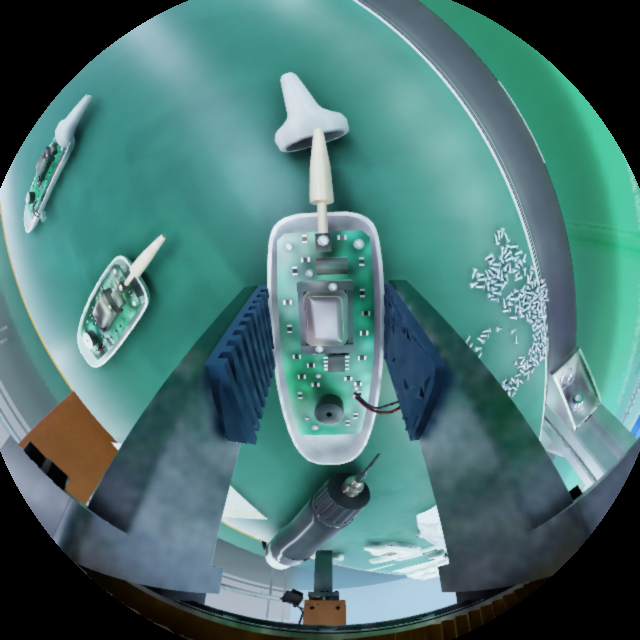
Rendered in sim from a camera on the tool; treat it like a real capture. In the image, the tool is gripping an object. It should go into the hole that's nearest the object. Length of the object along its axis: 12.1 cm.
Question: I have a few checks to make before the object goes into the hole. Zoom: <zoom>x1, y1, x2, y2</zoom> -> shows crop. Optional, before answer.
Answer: <zoom>230, 40, 410, 220</zoom>
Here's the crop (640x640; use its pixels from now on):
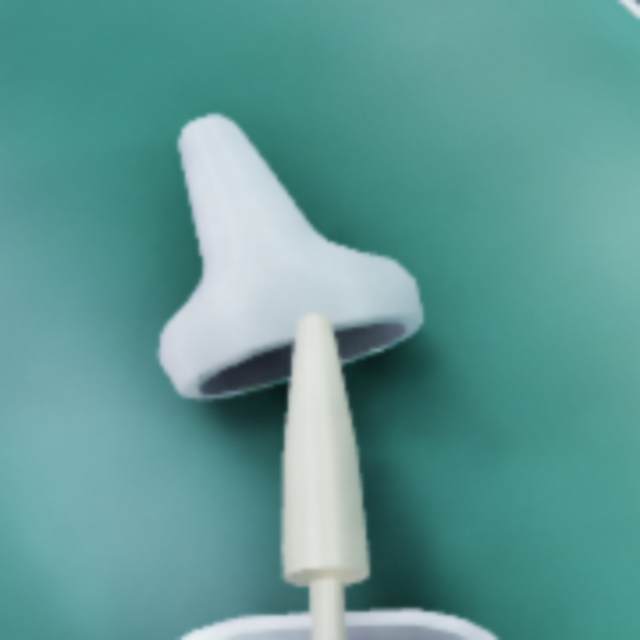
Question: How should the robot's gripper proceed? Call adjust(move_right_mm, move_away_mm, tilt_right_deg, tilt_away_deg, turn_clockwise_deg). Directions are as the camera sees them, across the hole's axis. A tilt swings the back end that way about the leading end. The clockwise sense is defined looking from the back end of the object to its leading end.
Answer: adjust(-2.1, 13.6, 15, 9, 0)
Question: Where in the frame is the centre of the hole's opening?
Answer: (303, 356)
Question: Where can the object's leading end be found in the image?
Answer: (313, 321)
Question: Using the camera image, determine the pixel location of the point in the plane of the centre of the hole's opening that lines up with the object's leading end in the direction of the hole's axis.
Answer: (304, 299)
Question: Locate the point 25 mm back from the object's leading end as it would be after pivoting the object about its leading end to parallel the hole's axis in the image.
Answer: (410, 576)
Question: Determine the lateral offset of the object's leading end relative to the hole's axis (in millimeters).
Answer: 13.7 mm
